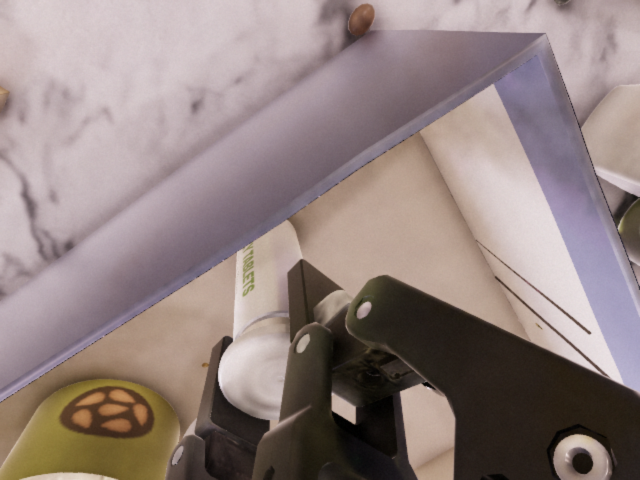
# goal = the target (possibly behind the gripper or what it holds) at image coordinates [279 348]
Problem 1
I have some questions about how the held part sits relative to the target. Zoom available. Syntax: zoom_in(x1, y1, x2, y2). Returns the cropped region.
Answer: zoom_in(210, 250, 360, 400)
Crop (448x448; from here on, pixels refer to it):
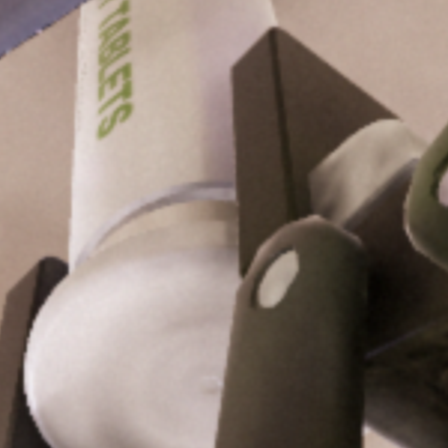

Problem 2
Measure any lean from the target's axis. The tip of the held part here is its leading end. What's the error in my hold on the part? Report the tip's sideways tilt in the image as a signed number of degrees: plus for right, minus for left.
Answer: 4°

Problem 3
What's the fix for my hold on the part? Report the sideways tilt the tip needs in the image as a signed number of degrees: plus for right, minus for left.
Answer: -4°

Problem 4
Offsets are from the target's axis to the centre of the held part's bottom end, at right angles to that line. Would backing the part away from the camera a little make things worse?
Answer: No

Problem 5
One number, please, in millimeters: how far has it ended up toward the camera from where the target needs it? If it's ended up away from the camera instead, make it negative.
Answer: +4 mm

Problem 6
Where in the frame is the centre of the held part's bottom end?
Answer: x=209, y=307

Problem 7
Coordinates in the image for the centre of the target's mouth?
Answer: x=206, y=293

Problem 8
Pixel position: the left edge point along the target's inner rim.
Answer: x=76, y=311

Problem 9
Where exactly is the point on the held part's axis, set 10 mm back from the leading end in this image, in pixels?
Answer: x=210, y=378

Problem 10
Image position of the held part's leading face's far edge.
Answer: x=220, y=404

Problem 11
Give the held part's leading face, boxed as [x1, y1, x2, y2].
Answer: [76, 200, 340, 404]

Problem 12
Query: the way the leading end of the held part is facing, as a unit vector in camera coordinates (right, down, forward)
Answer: [-0.09, -0.45, 0.89]

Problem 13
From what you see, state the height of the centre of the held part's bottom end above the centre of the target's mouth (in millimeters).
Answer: 6 mm

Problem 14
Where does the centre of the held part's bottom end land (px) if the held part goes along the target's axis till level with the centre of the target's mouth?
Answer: x=205, y=267

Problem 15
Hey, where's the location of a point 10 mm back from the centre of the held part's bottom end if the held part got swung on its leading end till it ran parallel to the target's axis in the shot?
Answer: x=217, y=376
